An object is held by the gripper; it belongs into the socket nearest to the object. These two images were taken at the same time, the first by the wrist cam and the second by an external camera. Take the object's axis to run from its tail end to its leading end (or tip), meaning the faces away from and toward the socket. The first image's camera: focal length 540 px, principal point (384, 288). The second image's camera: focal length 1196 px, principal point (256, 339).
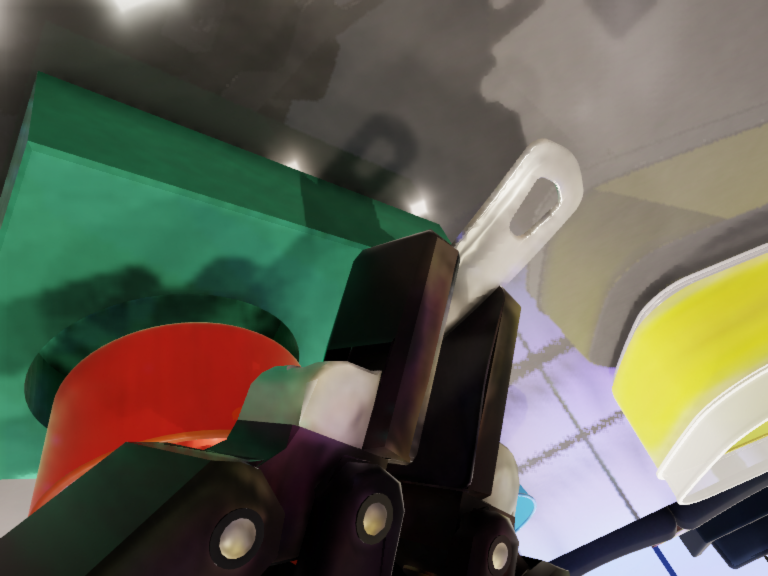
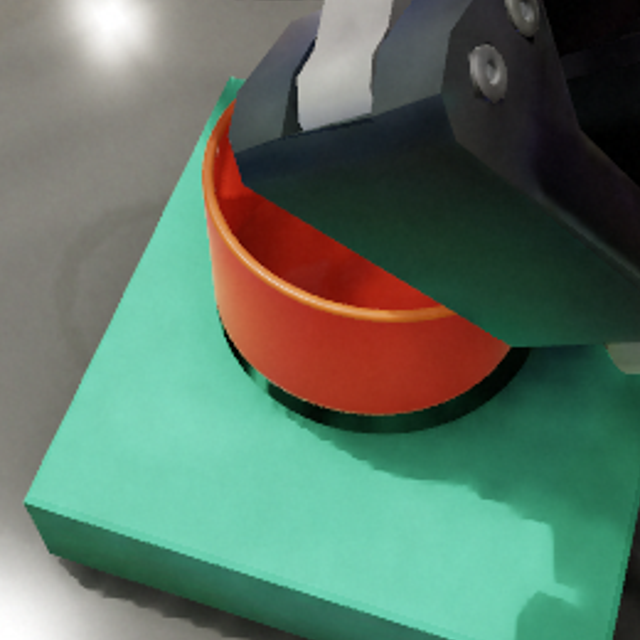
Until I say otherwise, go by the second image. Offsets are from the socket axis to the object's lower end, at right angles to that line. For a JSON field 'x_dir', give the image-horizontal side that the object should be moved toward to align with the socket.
right
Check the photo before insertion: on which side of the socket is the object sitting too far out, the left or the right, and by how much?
The left, 2 mm
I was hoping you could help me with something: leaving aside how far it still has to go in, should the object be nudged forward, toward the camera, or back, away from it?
back
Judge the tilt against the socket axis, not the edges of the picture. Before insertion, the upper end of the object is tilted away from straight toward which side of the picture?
Right
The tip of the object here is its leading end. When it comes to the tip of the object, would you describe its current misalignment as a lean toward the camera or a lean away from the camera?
Toward
